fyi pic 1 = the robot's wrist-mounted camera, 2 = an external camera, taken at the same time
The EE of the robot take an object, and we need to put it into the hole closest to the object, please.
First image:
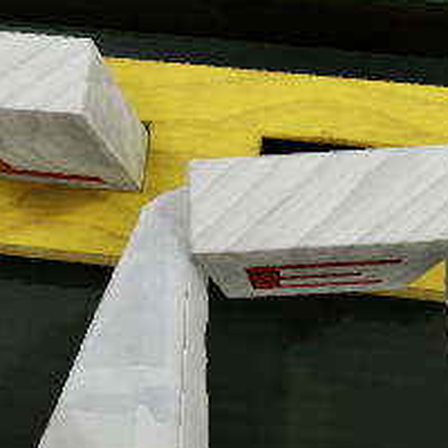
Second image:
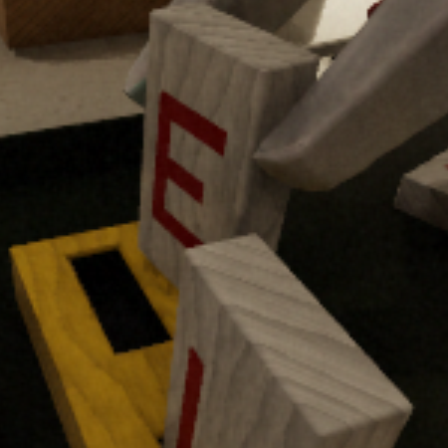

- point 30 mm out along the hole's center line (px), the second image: (119, 182)
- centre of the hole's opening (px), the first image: (349, 177)
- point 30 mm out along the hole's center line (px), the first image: (360, 130)
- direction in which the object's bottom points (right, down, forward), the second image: [0.01, 0.75, 0.66]
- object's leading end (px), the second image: (195, 280)
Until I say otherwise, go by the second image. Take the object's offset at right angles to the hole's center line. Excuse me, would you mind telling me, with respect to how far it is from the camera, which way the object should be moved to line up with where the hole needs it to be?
Nearer the camera
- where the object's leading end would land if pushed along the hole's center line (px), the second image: (194, 290)
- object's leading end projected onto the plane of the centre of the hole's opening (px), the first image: (314, 264)
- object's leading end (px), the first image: (314, 261)
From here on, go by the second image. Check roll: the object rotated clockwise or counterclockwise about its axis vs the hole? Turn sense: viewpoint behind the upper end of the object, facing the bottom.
counterclockwise
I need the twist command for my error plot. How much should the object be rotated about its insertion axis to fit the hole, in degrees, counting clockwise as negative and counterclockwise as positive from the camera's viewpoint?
-9.4°
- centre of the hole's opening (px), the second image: (117, 293)
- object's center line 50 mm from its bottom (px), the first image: (325, 208)
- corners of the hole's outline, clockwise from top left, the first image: (260, 133), (447, 150), (441, 223), (251, 204)
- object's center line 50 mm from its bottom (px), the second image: (224, 65)
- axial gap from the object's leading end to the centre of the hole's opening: 3.1 mm
